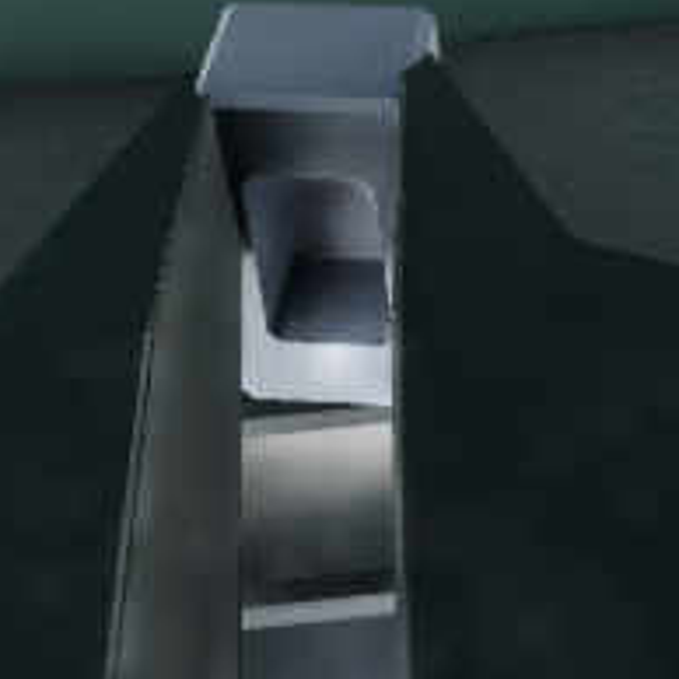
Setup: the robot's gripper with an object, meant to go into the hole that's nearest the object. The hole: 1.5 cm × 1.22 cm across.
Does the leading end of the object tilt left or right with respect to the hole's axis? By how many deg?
0°
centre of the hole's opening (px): (337, 510)
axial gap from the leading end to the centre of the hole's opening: 9 mm

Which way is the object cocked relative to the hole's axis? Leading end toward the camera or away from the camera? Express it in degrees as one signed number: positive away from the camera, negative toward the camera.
-1

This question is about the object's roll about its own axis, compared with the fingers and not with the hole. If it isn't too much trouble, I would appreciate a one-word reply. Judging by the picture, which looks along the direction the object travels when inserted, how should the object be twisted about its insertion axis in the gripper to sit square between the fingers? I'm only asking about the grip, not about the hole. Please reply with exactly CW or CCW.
CCW
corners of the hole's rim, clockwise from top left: (197, 443), (471, 414), (485, 582), (194, 614)
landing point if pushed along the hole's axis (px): (375, 482)

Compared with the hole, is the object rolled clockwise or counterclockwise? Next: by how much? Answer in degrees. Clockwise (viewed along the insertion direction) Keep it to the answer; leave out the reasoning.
clockwise, 12°

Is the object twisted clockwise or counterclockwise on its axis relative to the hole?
clockwise

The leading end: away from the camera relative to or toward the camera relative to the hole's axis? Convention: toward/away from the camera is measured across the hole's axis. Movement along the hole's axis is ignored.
away

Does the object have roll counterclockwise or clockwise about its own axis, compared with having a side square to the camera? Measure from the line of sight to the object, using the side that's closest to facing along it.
clockwise
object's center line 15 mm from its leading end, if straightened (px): (321, 133)
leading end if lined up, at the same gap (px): (316, 386)

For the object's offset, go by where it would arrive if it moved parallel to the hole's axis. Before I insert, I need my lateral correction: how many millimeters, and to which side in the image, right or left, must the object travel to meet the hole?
2 mm, left
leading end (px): (356, 357)
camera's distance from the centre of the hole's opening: 14.7 cm
